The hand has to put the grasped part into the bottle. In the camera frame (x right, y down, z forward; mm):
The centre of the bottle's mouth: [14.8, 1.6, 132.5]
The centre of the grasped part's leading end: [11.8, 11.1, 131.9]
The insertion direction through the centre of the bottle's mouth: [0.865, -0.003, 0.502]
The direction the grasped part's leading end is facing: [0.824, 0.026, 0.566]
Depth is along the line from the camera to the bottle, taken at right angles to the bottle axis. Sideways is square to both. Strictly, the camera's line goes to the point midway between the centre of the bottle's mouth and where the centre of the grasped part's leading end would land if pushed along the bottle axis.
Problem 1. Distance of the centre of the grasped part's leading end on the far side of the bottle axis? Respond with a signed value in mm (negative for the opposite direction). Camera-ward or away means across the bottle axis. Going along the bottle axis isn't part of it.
1.5
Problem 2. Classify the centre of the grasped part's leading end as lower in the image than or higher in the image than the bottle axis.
lower
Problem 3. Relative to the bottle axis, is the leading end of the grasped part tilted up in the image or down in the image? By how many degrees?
down, 1.4°
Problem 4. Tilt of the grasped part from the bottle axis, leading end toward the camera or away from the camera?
away
